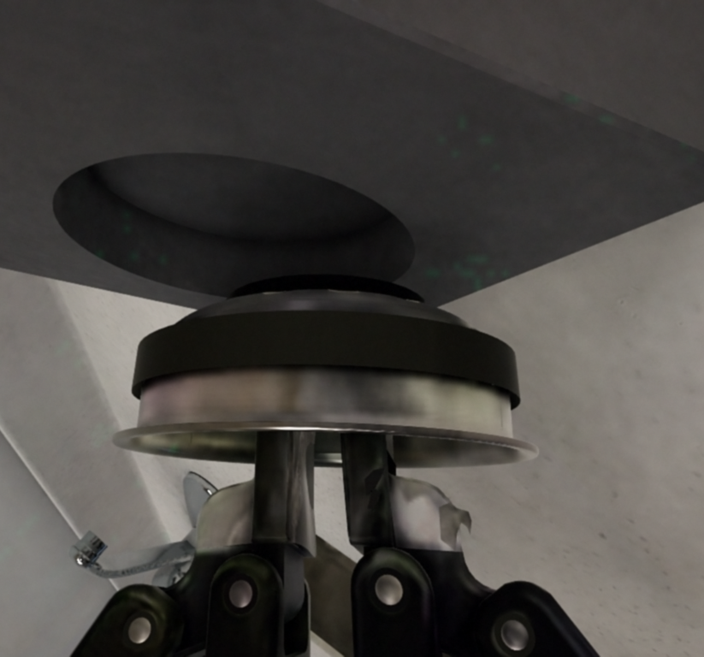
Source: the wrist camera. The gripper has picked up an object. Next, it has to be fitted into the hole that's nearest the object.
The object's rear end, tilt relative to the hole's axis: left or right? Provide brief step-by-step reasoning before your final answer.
Leading end at (325, 308)
30 mm back along its center line: (322, 451)
If it were straight, that would be at (312, 451)
The difference has a component of 10.0 px right
At about 4.99 px/mm, that's 10.0 / 4.99 = 2.0 mm
Its rear end leans asin(2.0 / 30) = 4° that way, so its leading end points left
Final answer: right
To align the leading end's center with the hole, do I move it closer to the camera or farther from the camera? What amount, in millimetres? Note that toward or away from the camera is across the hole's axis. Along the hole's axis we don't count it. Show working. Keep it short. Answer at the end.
Leading end at (325, 308), hole at (236, 246)
Gap along the axis ≈ 14.0 mm
Pushed straight in, it lands at (331, 247)
Its miss has a component of 10.0 px closer to the camera
Scale that way ≈ 1.73 px/mm
Offset = 10.0 / 1.73 = 5.8 mm
Final answer: 5.8 mm farther
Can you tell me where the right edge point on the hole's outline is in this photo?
(410, 266)
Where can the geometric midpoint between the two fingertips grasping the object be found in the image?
(325, 364)
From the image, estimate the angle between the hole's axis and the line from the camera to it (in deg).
68
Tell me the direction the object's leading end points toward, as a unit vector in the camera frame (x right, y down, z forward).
[0.03, -0.96, 0.27]
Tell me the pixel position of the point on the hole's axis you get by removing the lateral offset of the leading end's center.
(228, 305)
